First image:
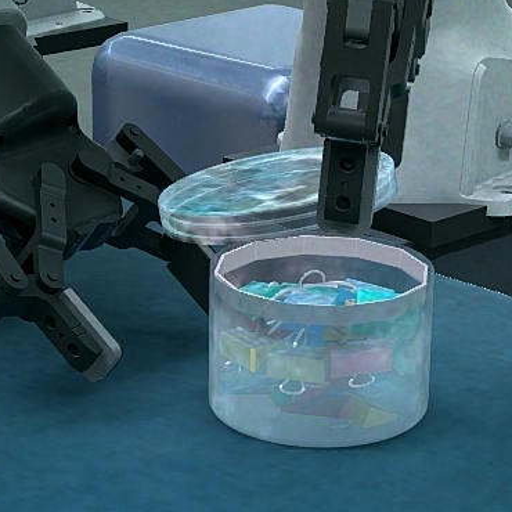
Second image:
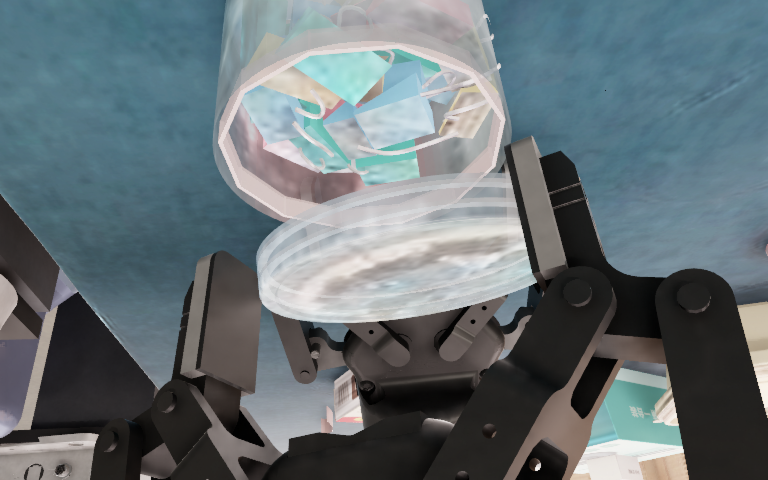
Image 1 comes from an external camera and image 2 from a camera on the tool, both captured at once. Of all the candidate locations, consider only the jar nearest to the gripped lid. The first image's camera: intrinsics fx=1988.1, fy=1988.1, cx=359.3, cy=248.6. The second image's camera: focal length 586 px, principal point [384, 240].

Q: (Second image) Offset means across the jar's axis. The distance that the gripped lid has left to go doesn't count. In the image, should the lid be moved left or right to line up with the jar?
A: Left
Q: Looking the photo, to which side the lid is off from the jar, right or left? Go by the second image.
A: Right
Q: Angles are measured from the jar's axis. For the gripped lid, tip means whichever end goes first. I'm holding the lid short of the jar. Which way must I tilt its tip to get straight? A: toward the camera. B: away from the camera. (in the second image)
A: B
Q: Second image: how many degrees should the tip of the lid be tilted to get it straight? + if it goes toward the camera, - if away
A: -10°
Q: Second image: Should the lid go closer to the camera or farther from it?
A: Closer
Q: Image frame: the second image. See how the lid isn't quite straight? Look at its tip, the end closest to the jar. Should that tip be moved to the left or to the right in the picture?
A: Right
